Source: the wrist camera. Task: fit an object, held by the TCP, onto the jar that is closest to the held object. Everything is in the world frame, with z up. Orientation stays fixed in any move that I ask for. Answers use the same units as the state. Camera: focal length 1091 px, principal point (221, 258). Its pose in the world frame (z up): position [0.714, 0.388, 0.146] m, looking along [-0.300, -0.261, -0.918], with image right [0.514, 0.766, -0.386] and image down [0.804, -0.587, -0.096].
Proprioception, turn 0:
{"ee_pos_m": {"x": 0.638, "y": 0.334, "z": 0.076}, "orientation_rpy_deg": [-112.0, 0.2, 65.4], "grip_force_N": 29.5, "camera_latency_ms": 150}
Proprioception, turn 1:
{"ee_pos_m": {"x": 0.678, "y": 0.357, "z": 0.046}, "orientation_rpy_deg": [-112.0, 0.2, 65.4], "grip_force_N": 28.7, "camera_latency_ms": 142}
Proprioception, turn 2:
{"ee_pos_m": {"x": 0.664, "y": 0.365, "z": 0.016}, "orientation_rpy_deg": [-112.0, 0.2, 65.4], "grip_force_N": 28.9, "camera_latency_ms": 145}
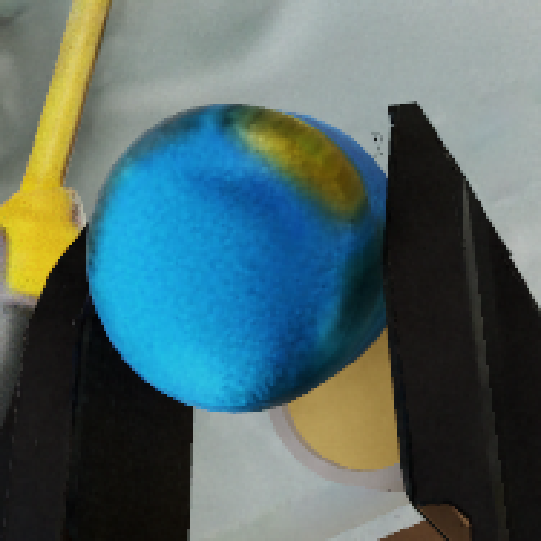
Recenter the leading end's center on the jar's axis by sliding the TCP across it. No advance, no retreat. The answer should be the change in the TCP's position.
{"x": 0.016, "y": -0.005, "z": 0.000}
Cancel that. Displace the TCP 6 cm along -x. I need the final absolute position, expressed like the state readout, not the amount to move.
{"x": 0.604, "y": 0.365, "z": 0.016}
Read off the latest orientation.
[-112.0, 0.2, 65.4]
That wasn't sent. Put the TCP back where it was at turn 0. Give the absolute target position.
{"x": 0.638, "y": 0.334, "z": 0.076}
